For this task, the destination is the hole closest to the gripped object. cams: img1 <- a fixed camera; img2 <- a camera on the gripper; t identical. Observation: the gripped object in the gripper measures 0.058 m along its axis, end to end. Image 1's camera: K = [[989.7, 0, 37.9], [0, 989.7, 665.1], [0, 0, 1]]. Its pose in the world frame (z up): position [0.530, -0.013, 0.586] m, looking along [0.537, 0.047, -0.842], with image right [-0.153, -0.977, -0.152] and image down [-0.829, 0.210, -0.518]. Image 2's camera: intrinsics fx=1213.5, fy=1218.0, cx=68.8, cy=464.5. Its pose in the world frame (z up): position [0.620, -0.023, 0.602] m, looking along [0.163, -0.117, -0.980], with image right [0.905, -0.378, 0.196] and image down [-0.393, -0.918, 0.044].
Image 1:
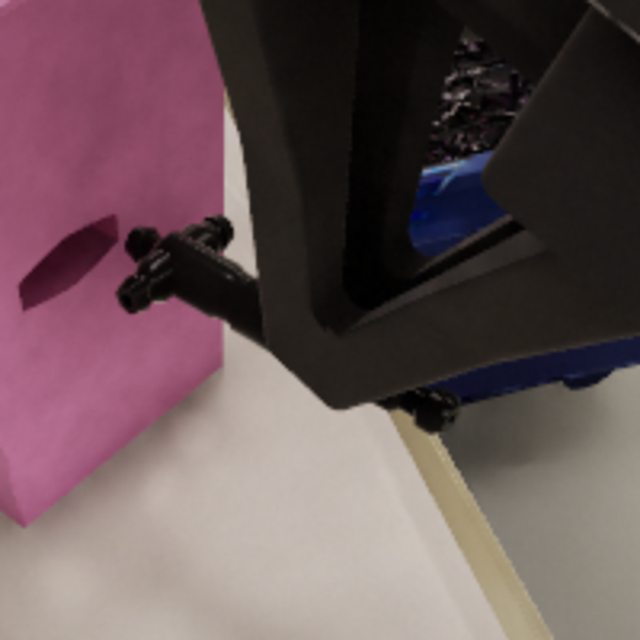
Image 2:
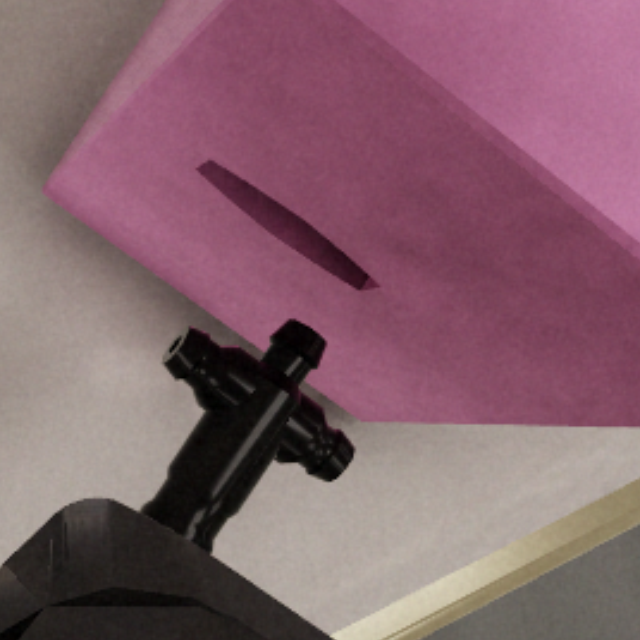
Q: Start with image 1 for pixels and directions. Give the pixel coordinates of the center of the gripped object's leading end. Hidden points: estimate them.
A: [135, 240]

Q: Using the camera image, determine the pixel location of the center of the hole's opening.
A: [69, 262]

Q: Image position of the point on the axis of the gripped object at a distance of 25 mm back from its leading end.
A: [257, 309]

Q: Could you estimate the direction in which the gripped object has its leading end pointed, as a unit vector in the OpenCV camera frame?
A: [-0.67, -0.59, 0.45]

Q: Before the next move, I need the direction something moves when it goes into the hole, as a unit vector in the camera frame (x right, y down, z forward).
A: [-0.67, -0.57, 0.47]

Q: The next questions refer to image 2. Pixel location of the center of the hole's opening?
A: [287, 227]

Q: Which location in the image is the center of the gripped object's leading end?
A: [307, 332]

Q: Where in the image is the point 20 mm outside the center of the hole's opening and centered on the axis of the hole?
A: [183, 390]

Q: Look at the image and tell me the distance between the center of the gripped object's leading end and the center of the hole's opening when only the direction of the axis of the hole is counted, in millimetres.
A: 8.7

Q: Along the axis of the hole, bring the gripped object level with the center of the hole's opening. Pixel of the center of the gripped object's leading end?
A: [352, 260]

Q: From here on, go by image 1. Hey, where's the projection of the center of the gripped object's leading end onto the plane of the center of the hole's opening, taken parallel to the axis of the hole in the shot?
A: [96, 220]

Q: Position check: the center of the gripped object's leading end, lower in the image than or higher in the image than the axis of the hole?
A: Higher

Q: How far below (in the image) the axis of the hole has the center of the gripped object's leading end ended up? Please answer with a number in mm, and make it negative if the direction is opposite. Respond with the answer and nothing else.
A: -7.4

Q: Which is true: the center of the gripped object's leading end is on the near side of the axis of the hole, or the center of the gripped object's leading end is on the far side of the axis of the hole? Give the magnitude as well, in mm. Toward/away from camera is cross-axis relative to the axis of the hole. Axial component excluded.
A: 1.7 mm to the far side

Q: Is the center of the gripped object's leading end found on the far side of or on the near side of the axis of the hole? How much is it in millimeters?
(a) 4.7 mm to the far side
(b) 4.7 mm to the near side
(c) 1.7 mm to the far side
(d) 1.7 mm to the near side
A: c

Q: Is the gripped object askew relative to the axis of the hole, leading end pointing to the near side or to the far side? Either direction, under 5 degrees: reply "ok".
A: ok

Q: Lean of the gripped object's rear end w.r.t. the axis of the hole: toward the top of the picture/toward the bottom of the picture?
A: Down

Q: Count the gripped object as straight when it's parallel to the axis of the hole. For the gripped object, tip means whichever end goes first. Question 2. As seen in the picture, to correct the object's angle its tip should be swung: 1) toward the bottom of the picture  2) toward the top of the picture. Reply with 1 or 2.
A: 1

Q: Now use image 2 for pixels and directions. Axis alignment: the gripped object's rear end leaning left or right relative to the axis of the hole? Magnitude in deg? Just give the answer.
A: 1 degree left

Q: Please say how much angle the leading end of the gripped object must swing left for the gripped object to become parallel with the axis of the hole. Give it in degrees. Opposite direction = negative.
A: +1
